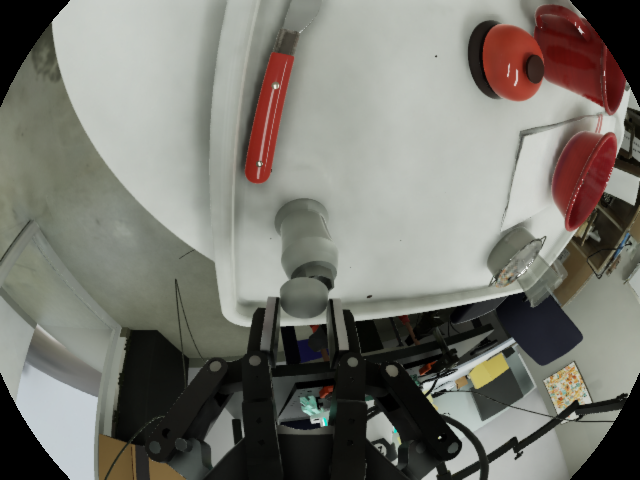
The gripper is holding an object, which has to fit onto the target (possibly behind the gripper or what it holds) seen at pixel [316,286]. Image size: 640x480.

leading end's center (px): (304, 294)
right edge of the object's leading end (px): (328, 291)
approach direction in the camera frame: [-0.19, -0.65, 0.73]
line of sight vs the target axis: 54 degrees
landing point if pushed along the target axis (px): (303, 290)
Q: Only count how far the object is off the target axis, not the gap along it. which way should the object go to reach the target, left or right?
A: right
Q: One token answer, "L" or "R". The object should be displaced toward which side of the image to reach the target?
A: R
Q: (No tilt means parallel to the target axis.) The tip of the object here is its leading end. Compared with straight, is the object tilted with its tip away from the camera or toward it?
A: It's tilted with its tip away from the camera.
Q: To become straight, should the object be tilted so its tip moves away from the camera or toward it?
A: It should be tilted so its tip moves toward the camera.
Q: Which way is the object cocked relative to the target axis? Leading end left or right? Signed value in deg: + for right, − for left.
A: 8
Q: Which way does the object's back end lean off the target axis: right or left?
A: left
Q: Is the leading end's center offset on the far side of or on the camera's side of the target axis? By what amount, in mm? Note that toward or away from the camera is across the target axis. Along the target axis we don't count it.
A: far side, 0.6 mm
